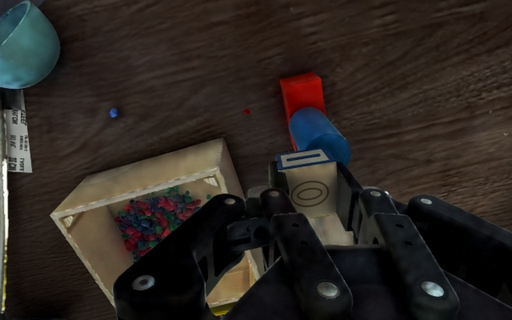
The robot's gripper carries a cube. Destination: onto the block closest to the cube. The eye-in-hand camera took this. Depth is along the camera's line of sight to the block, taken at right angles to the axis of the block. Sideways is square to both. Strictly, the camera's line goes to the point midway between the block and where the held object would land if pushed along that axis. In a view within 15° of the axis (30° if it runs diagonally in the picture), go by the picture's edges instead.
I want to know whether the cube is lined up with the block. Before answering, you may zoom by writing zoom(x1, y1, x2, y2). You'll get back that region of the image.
zoom(220, 70, 370, 220)
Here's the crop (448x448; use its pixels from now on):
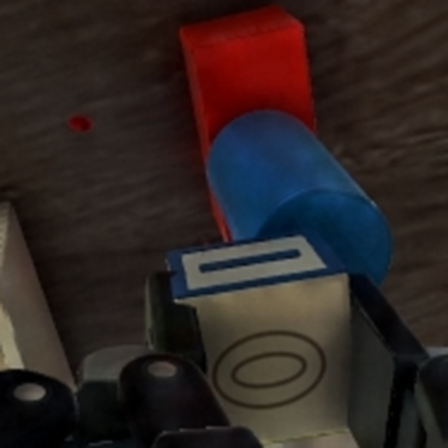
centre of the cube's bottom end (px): [246, 311]
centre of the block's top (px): [321, 258]
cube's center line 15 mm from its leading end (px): [259, 339]
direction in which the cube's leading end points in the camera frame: [-0.02, -0.30, 0.95]
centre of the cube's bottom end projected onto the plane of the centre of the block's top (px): [242, 301]
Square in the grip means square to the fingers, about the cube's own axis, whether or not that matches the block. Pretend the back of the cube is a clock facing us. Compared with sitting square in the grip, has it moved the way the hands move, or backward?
It has moved backward, 9°.
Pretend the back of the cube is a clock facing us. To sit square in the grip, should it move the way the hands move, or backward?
It should move the way the hands move, 9°.
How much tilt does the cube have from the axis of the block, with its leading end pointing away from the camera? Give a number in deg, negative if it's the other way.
7
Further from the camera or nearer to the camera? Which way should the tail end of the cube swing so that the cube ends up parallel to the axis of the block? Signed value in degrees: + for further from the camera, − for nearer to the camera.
7
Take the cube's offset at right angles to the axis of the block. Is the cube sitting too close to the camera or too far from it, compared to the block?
Too far
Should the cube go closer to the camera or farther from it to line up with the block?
Closer
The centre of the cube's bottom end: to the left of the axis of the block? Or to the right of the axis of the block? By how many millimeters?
18.1 mm left
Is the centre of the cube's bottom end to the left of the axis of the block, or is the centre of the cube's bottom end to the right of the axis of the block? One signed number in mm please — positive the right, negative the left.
-18.1
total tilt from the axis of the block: 8°
